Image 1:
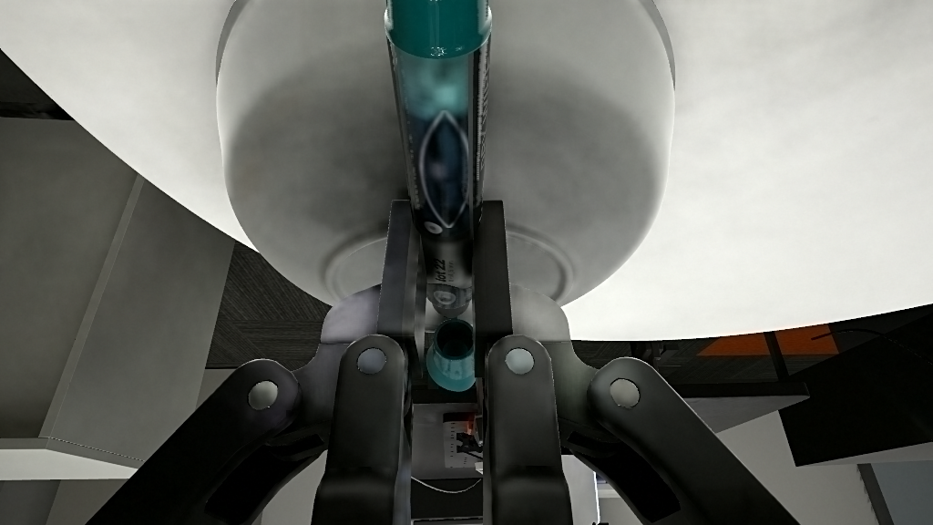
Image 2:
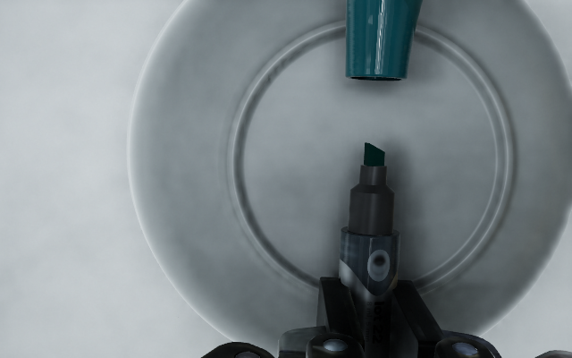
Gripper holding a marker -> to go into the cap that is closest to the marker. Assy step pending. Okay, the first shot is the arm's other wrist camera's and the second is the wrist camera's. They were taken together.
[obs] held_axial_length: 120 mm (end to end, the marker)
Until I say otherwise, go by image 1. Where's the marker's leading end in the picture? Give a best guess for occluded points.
[453, 315]
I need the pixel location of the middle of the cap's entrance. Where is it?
[455, 338]
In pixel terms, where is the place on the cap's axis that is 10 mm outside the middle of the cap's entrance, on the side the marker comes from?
[455, 328]
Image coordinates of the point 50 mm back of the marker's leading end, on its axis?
[451, 238]
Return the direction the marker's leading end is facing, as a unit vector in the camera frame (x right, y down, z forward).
[-0.01, 0.48, 0.88]
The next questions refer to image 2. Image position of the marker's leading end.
[372, 142]
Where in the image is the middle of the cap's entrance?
[376, 78]
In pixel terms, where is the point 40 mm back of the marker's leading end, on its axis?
[364, 286]
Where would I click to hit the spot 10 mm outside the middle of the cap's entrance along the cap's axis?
[373, 116]
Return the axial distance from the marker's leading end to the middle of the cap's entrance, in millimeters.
17.1 mm
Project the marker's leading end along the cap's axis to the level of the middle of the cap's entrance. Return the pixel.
[376, 79]
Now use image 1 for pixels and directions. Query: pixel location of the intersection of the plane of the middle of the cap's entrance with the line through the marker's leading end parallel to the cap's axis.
[454, 333]
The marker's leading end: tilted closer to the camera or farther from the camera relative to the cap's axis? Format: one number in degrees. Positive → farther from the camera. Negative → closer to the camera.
0
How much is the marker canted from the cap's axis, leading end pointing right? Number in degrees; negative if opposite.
0
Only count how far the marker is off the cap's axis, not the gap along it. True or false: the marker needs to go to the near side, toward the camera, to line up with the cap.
True
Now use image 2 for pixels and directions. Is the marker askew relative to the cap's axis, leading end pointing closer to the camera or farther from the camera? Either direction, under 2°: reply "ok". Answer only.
ok
